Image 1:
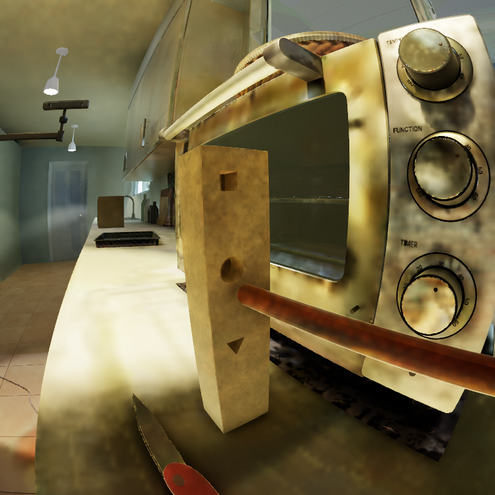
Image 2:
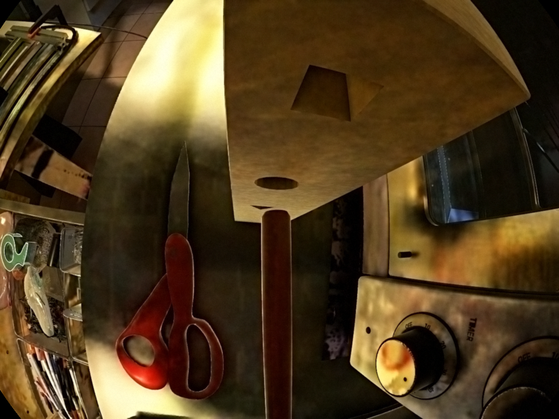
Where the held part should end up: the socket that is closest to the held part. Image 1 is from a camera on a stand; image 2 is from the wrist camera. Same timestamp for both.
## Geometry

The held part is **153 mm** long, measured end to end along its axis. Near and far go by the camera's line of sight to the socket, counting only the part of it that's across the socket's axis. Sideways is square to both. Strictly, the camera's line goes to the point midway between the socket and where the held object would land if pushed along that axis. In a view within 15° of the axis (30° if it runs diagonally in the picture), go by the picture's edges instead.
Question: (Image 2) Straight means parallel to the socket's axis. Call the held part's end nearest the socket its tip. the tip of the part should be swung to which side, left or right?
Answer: right
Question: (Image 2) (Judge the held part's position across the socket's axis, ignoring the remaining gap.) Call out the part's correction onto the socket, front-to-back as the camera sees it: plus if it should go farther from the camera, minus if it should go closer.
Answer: -9.2 mm
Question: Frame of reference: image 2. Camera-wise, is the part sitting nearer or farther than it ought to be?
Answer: farther
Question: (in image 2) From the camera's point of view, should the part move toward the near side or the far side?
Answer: Toward the near side.
